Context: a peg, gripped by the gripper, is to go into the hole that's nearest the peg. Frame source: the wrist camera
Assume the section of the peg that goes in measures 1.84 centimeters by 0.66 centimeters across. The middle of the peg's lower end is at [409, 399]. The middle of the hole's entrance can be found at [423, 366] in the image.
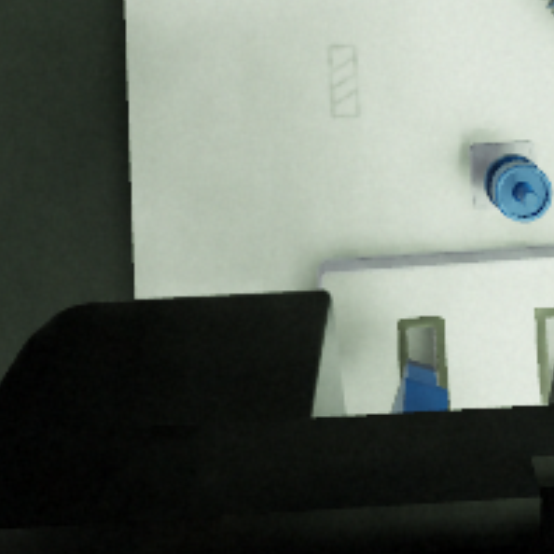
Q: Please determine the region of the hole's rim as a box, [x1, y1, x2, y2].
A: [406, 326, 440, 406]
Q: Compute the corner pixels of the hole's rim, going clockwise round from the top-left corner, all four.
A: [406, 328], [435, 326], [440, 404], [410, 406]
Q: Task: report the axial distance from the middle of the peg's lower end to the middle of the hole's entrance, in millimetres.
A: 20 mm
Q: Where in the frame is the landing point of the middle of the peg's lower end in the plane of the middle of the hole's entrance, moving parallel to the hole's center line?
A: [405, 361]
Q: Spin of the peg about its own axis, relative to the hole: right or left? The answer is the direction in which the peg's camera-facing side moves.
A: Right
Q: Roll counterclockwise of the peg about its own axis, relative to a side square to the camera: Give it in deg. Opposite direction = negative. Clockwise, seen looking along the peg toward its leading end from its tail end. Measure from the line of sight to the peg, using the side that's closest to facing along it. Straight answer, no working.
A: -21
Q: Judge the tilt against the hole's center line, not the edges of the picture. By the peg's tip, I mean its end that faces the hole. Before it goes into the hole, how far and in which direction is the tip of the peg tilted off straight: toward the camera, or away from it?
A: 8° toward the camera
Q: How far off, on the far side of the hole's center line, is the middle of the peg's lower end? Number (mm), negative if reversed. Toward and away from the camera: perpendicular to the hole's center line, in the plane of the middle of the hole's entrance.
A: -2
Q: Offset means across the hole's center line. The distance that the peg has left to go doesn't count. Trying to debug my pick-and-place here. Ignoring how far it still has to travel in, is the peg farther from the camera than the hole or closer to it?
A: Closer
